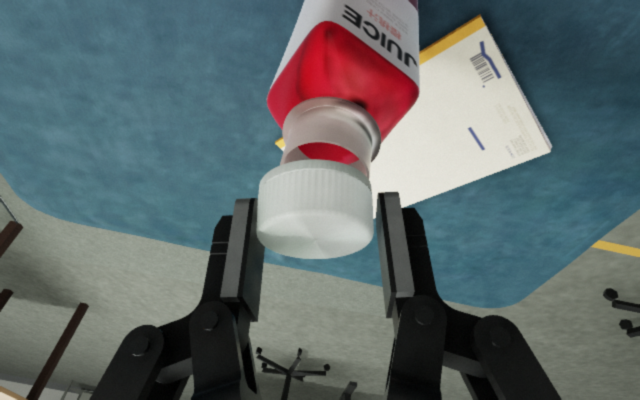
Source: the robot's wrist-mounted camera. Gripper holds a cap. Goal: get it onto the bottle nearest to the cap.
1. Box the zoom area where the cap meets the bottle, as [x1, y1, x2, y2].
[210, 70, 420, 280]
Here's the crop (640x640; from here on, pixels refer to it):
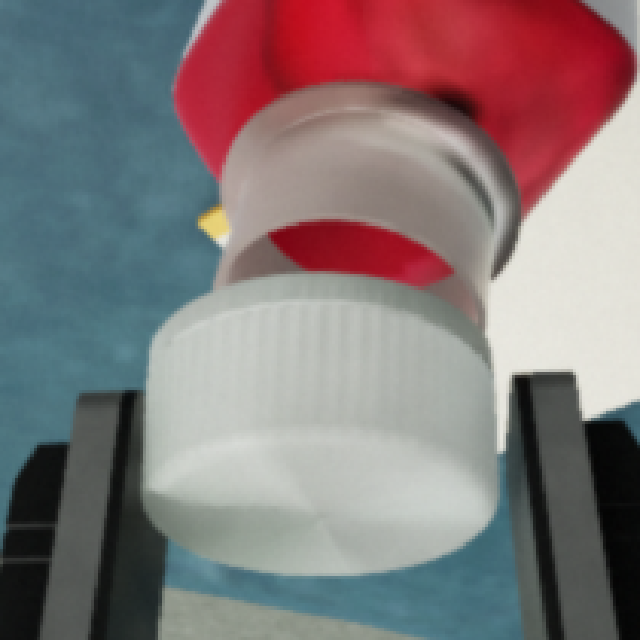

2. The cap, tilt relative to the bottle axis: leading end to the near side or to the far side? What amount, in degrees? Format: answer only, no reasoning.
10° to the near side

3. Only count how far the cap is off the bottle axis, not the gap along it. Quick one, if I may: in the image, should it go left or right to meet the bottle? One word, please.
right

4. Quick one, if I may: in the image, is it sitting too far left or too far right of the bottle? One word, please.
left
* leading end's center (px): (321, 367)
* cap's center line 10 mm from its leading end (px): (322, 442)
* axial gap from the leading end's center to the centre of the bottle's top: 8.9 mm
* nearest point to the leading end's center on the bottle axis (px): (338, 372)
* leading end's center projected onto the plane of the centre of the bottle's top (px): (332, 314)
